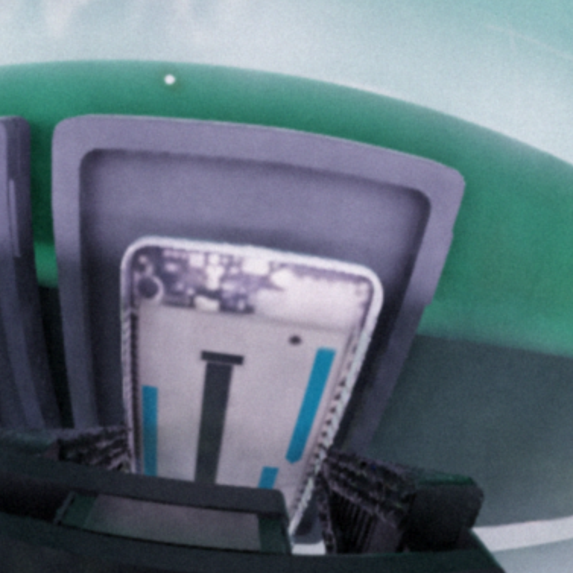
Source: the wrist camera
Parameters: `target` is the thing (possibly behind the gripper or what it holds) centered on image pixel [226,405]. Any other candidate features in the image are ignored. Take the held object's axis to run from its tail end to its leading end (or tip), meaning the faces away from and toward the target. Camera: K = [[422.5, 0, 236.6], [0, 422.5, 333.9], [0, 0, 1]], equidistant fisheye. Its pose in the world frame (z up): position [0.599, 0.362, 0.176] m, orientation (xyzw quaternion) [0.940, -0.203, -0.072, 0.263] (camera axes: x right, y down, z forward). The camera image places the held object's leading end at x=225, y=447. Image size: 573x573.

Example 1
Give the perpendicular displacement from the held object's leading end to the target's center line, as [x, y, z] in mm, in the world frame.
[-6.9, -10.4, 0.0]
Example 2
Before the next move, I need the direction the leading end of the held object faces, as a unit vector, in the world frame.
[0.01, 0.00, -1.00]
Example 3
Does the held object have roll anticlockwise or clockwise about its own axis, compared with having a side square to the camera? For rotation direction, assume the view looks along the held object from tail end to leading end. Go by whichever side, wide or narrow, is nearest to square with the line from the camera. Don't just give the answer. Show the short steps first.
Across its leading end, its midline runs from x=130, y=433 to x=319, y=456
Square to the camera, that would run from x=131, y=436 to x=320, y=453
So it's rolled about 3° clockwise
=> Clockwise
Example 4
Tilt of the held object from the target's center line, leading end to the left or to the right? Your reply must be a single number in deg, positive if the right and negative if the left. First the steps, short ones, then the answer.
Leading end at x=225, y=447
10 mm back along its center line: x=224, y=466
If it were straight, that would be at x=224, y=466
The difference has a component of 0.4 px to the left
At about 2.66 px/mm, that's 0.4 / 2.66 = 0.2 mm
Its tail end leans asin(0.2 / 10) = 1° that way, so its leading end points to the right
=> 1
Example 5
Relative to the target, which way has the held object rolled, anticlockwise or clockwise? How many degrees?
1° clockwise
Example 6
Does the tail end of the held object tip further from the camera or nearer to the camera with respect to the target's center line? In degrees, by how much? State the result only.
0°
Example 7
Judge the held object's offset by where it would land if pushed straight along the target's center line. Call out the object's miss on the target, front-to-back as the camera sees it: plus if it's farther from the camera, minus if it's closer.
-12.5 mm
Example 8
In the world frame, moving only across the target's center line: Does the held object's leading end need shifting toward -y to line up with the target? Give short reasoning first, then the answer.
Move to the right ≈ -1.1 mm, along [0.88, -0.48, 0.00]
Move further from the camera ≈ 12.5 mm, along [-0.48, -0.88, 0.00]
y: -1.1 × -0.48 + 12.5 × -0.88 = -10.5 mm
=> Yes
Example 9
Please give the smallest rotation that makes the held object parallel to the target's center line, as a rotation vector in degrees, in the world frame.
[0, 1, 0]
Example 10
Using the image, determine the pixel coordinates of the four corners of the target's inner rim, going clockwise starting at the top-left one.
x=76, y=145, x=436, y=193, x=309, y=536, x=108, y=516
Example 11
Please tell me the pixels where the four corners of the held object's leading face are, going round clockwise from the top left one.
x=128, y=228, x=384, y=265, x=278, y=554, x=138, y=537
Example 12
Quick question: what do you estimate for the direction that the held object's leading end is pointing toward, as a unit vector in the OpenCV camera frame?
[0.04, -0.53, 0.85]
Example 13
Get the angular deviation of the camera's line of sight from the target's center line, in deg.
41
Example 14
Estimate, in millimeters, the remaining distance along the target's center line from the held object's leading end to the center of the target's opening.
39.2 mm
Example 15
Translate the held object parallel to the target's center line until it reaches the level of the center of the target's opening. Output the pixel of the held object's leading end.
x=229, y=385
